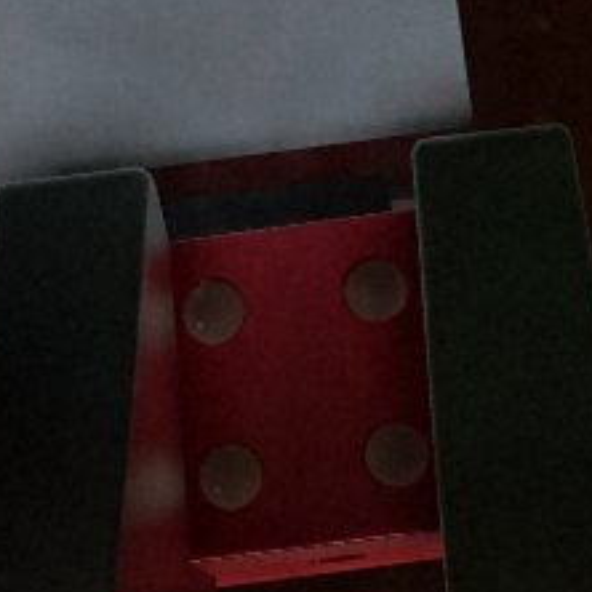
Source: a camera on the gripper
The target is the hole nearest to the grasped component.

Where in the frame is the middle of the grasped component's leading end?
(301, 256)

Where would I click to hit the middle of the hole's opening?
(245, 229)

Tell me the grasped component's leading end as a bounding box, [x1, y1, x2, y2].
[127, 201, 455, 304]

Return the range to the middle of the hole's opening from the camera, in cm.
12.4 cm

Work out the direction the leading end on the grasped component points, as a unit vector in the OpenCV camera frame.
[-0.12, -0.95, 0.30]

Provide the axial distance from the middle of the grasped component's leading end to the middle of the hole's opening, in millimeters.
4 mm

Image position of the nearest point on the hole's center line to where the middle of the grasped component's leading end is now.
(252, 300)

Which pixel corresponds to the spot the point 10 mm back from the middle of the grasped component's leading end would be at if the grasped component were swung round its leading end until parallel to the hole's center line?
(323, 459)

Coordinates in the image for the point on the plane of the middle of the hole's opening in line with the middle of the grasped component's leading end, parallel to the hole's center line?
(292, 179)

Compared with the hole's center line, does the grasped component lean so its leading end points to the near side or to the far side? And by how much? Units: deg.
0°

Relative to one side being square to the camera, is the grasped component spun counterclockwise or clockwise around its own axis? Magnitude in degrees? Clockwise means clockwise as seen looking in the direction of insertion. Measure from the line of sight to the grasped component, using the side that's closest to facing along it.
Counterclockwise, 4°

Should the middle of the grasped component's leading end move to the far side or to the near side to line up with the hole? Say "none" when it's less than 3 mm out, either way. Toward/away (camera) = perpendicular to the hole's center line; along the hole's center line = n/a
Far side

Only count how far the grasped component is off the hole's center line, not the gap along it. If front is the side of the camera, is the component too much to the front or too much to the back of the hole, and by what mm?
Too much to the front, 9 mm.
